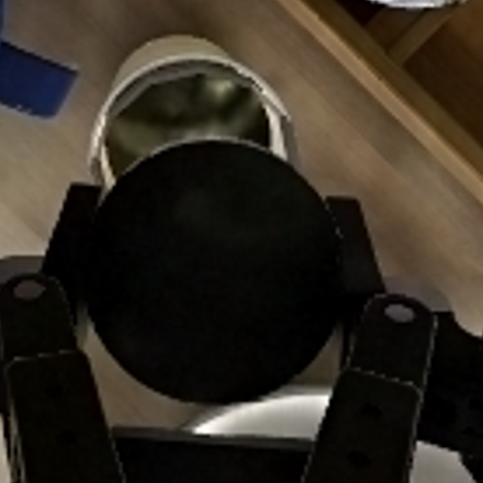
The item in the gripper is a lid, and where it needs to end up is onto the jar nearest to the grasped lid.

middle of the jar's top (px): (196, 172)
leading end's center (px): (211, 258)
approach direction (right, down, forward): [-0.02, -0.13, 0.99]
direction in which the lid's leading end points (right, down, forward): [0.04, -0.01, 1.00]

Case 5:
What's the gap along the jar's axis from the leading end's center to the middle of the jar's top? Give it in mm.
Can't tell exactly when looking along the axis: roughly 0 to 11 mm. A look from the side would settle it.
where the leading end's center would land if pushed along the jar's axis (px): (209, 248)

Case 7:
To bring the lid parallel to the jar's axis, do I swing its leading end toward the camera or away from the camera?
toward

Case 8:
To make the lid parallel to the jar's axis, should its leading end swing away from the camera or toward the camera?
toward

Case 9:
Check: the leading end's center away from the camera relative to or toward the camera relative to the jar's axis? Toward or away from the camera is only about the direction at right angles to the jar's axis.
away

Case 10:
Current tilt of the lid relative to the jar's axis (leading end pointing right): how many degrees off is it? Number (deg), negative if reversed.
2
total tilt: 8 deg
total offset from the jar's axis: 17 mm
